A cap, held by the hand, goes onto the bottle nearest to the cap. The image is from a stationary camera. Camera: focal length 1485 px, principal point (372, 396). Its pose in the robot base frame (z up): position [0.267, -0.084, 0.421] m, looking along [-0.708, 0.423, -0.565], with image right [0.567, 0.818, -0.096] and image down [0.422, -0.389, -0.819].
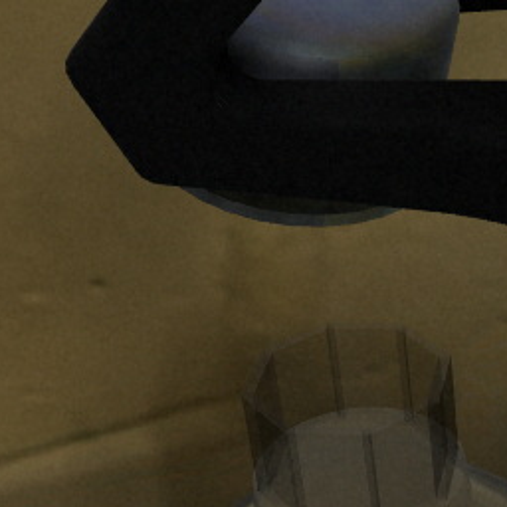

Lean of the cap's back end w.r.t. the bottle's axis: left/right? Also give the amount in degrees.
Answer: 12° right
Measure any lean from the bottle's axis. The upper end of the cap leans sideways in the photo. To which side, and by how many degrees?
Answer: Right, 12°
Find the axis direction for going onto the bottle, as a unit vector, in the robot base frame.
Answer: [0.00, 0.00, -1.00]
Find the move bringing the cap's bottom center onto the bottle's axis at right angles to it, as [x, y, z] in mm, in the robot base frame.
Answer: [-1.3, 3.2, 0.0]
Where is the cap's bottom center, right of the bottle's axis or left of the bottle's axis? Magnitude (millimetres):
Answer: 2.1 mm left
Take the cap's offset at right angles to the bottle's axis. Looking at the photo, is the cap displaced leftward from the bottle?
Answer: Yes
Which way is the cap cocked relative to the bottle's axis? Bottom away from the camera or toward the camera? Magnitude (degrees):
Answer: 11° away
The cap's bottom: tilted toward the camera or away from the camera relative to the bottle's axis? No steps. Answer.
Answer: Away
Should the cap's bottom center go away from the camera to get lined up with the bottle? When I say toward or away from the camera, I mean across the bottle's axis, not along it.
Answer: Yes
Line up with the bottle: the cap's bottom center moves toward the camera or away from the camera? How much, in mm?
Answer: 2.7 mm away
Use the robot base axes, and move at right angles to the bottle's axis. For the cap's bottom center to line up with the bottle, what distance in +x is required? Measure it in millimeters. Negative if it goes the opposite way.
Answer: -1.3
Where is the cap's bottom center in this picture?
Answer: (295, 129)
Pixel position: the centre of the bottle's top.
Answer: (347, 375)
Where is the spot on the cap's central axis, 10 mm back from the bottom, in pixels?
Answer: (304, 47)
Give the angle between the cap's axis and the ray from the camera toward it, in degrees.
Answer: 55
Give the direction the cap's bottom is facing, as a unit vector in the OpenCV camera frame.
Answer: [-0.13, 0.70, 0.70]
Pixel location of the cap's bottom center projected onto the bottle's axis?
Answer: (313, 116)
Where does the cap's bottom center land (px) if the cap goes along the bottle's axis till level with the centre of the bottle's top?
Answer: (331, 390)
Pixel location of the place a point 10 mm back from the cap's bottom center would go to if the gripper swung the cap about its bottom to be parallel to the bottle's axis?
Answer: (283, 39)
